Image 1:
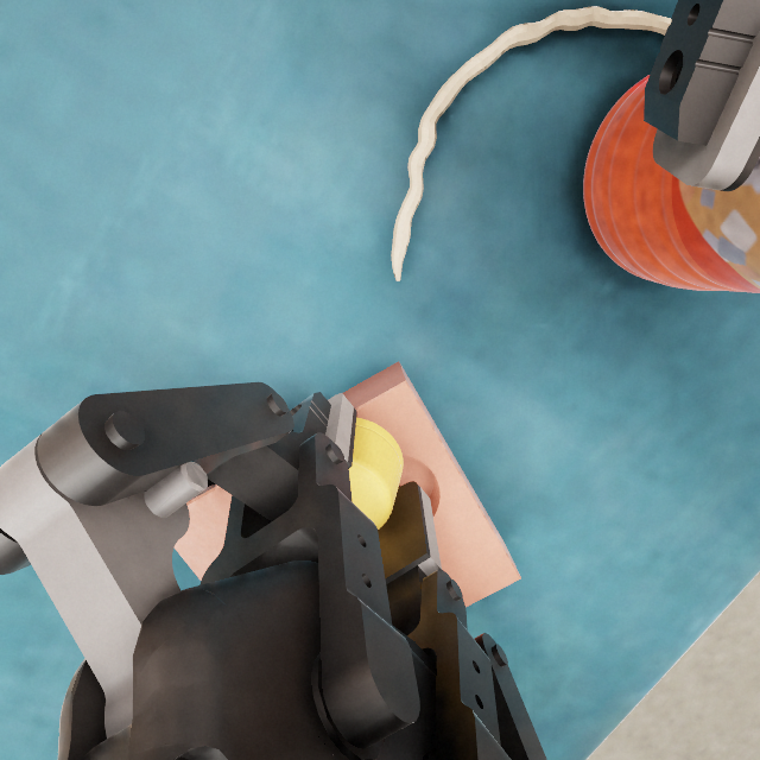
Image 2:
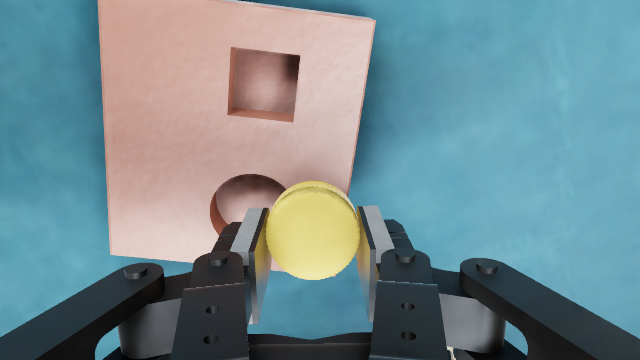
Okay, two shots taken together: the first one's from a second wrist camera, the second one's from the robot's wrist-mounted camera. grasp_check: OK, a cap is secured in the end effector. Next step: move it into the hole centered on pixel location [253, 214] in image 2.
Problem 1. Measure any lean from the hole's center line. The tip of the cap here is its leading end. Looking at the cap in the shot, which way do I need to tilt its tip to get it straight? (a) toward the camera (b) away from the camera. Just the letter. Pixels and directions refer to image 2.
a
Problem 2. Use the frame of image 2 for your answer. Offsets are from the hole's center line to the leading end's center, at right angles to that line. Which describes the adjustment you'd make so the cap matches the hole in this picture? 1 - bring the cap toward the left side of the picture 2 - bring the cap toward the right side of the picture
1
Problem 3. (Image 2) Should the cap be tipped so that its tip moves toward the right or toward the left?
Its tip should move toward the left.
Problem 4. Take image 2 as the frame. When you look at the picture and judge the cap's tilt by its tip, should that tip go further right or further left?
The tip should go further left.
